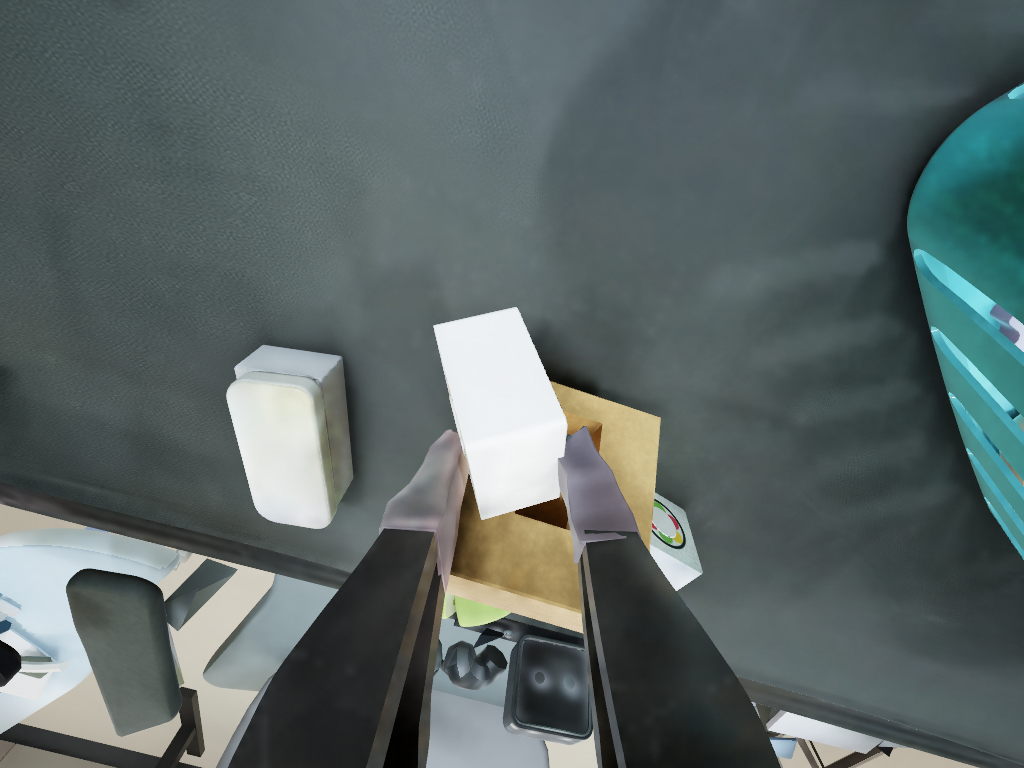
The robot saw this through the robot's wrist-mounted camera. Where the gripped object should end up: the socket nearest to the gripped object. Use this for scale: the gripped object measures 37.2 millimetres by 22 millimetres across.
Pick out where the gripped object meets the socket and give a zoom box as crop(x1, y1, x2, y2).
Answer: crop(230, 210, 620, 600)
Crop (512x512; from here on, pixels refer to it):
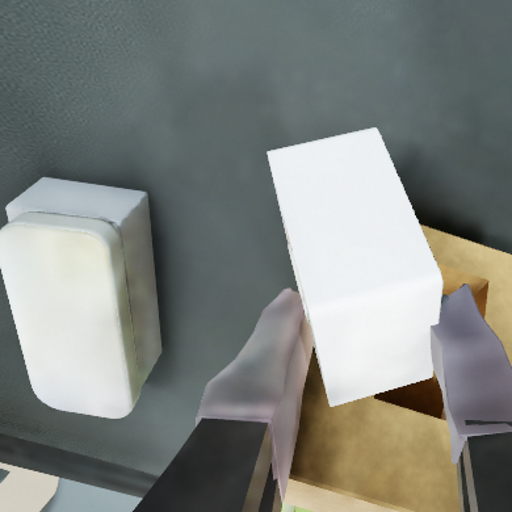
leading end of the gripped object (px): [357, 317]
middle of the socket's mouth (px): [435, 335]
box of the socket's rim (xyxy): [371, 253, 490, 427]
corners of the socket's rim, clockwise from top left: [406, 253], [490, 280], [467, 427], [371, 397]
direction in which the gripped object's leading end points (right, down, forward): [0.03, 0.61, 0.79]
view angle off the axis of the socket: 26°
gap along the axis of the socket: 10 mm
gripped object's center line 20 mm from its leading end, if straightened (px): [378, 280]
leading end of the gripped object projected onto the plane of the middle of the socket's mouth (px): [349, 331]
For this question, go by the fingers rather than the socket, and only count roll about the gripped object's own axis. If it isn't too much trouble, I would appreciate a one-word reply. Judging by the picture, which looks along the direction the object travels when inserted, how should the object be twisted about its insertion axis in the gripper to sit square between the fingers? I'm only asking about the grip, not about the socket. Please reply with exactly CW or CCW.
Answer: CW
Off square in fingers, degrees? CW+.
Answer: -18°
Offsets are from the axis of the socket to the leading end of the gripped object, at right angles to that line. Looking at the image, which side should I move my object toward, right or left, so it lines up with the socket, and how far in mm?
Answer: Right, 21 mm
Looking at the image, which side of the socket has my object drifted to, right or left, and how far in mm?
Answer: Left, 21 mm
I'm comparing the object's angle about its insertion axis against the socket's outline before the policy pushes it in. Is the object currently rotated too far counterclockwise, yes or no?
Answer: Yes.
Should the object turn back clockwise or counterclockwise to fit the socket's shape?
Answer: clockwise
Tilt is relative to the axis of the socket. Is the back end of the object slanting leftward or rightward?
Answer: It slants leftward.
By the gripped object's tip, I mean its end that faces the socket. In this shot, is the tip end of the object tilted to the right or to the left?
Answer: It's tilted to the right.
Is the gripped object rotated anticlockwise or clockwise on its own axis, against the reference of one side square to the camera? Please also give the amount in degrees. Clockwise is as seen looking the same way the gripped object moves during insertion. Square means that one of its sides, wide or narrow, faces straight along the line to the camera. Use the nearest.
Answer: 11° anticlockwise
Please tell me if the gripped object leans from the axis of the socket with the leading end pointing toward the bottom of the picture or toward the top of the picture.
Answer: down
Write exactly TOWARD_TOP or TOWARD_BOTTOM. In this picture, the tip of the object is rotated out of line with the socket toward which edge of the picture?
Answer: TOWARD_BOTTOM
